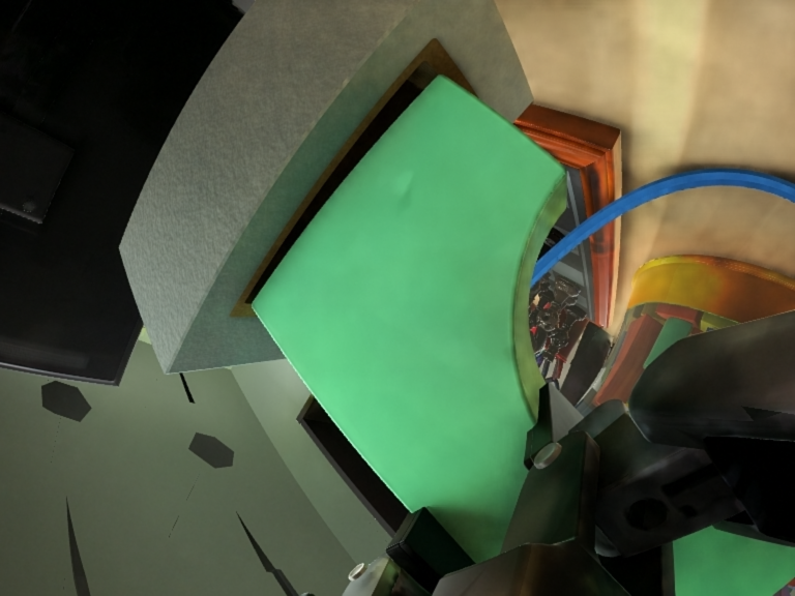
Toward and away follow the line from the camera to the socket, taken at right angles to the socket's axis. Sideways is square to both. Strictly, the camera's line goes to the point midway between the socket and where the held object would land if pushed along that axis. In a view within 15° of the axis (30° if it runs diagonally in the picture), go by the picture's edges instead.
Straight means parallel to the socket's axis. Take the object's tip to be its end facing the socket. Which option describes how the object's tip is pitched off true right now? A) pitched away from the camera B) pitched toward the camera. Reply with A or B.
B
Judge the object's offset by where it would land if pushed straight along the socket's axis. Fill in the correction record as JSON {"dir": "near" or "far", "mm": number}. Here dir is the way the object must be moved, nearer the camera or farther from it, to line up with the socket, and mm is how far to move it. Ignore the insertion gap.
{"dir": "far", "mm": 2.0}
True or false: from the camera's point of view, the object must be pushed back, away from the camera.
True
